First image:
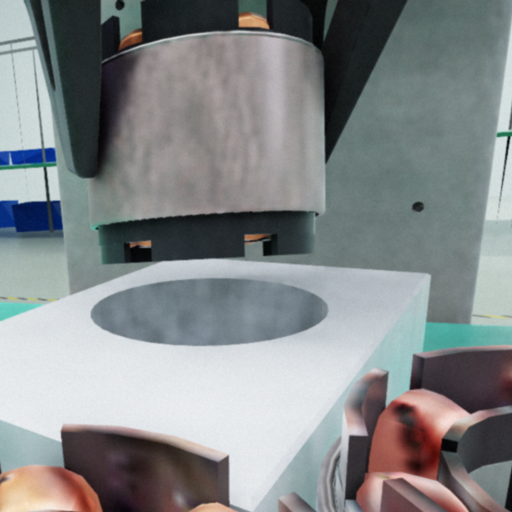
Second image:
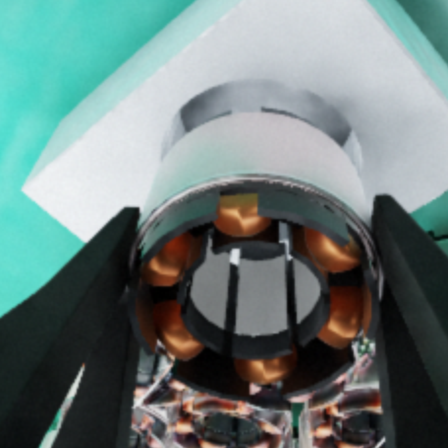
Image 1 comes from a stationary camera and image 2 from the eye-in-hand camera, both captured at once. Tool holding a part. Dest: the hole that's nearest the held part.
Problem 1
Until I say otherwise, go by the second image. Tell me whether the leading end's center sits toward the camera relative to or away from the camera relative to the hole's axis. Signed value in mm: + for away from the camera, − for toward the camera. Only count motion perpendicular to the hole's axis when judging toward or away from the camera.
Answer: 0.2

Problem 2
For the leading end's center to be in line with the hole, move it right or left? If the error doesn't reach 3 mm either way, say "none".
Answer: none

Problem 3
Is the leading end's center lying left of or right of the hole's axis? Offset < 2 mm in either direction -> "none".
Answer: none

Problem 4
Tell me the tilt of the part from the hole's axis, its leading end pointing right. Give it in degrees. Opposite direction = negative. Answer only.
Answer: -2.1

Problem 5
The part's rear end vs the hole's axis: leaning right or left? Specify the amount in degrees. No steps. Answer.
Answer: Right, 2.1 degrees

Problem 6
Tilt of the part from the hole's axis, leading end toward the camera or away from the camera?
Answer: Away

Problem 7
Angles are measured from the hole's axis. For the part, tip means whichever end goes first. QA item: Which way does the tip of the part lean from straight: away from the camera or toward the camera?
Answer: The tip leans 11.4° away from the camera.
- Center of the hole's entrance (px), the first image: [204, 305]
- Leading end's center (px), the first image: [204, 259]
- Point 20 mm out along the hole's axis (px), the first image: [202, 205]
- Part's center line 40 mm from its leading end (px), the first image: [197, 47]
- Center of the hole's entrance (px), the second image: [260, 168]
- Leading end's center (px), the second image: [257, 195]
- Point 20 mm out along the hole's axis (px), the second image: [253, 227]
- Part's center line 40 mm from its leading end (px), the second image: [253, 313]
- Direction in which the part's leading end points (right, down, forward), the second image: [0.01, -0.34, 0.94]
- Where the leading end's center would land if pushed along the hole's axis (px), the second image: [260, 168]
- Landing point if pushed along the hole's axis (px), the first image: [205, 305]

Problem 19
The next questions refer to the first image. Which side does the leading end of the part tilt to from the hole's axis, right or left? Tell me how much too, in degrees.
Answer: Right, 0.9 degrees

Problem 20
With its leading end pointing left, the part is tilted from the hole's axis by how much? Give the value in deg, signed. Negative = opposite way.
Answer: -0.9
